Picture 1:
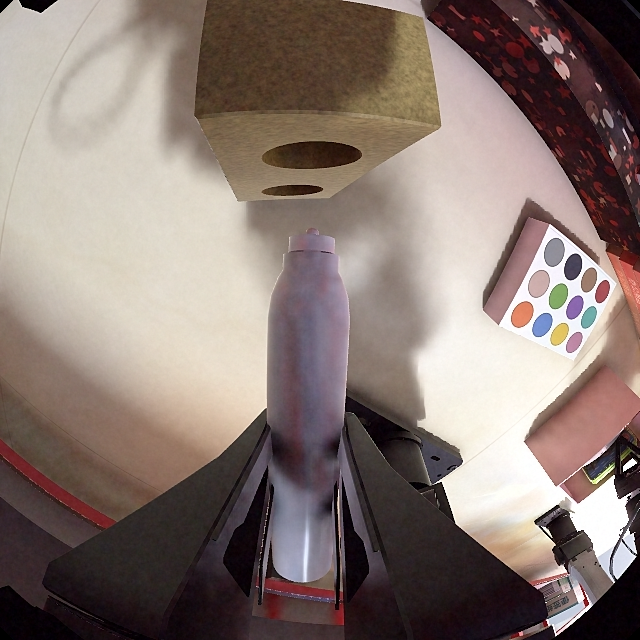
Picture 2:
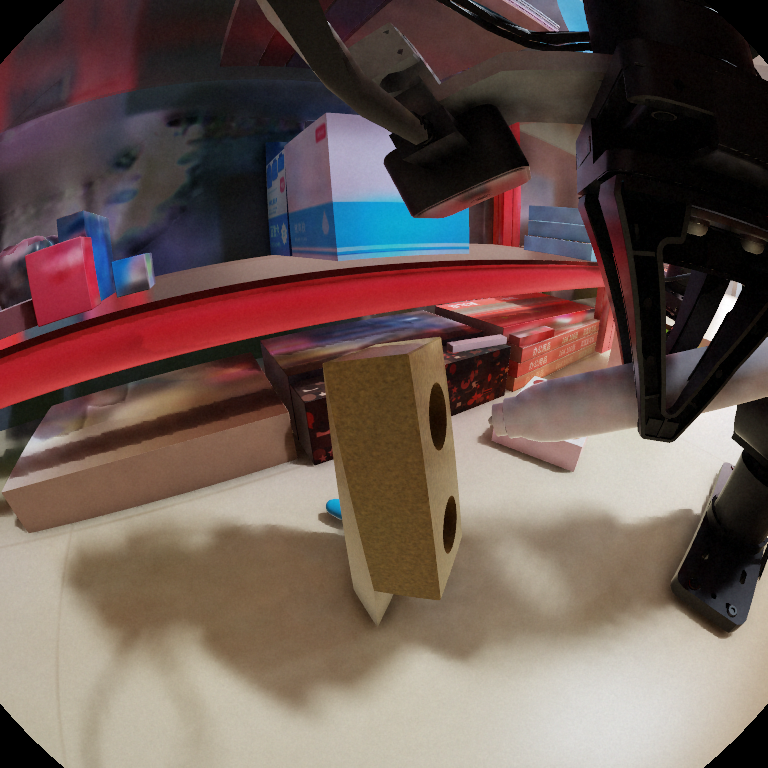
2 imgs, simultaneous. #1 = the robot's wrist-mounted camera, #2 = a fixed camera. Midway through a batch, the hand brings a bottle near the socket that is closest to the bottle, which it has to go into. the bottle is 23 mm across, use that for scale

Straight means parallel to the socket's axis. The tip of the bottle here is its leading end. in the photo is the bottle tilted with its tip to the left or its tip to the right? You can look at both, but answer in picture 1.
right
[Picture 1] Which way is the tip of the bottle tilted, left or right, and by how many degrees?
Right, 4 degrees
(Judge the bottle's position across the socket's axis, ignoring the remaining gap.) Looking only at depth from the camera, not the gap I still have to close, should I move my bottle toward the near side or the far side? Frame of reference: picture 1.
Toward the near side.
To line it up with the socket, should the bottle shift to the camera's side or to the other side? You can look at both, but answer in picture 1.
the camera's side
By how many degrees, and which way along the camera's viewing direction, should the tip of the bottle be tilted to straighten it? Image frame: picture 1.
9° toward the camera
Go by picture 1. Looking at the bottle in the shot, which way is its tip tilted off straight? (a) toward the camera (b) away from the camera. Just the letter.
b
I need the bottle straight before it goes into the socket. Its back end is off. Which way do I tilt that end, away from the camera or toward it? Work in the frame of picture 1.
Away from the camera.
